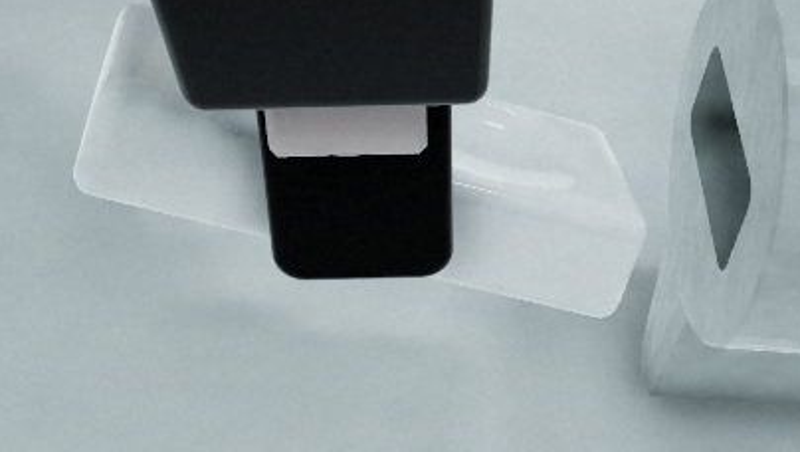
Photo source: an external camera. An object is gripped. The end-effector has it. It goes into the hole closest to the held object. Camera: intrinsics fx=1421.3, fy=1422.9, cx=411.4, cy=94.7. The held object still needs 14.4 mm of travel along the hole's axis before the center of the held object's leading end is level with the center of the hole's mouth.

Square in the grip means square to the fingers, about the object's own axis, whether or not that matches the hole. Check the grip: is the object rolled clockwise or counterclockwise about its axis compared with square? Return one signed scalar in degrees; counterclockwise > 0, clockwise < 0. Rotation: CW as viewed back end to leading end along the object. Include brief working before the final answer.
Across its leading end, its midline runs from [592, 266] to [631, 176]
Square in the fingers, that would run from [590, 260] to [634, 182]
So it's rolled about 12° counterclockwise
Answer: 12
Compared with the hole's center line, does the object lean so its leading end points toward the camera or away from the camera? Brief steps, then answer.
If it were straight, the object would be seen about 77° from end-on
It's seen about 69° from end-on
Its back end leans 77 - 69 = 8° toward the camera, so its leading end points away from the camera
Answer: Away
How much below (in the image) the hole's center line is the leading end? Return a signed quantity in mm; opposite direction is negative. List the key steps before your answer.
Leading end at [611, 222], hole at [718, 154]
Gap along the axis ≈ 14.4 mm
Pushed straight in, it lands at [715, 230]
Its miss has a component of 75.9 px down in the image
Scale that way ≈ 7.32 px/mm
Offset = 75.9 / 7.32 = 10.4 mm
Answer: 10.4
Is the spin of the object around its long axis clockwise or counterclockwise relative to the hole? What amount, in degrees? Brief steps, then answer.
Across its leading end, its midline runs from [592, 266] to [631, 176]
Matched to the hole, that would run from [589, 255] to [634, 186]
So it's rolled about 19° counterclockwise
Answer: 19° counterclockwise
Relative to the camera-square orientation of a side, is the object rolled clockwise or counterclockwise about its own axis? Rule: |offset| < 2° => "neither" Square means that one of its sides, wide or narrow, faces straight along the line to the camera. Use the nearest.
Clockwise
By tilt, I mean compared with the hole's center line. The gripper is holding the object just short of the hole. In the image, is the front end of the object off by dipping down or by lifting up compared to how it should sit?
down
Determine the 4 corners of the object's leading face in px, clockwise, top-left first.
[608, 128], [658, 230], [615, 326], [571, 214]
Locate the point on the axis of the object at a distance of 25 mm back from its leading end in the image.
[438, 177]
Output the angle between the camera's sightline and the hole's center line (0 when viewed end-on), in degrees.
74
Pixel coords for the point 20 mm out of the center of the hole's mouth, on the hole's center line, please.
[575, 142]
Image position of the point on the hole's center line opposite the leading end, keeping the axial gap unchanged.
[615, 145]
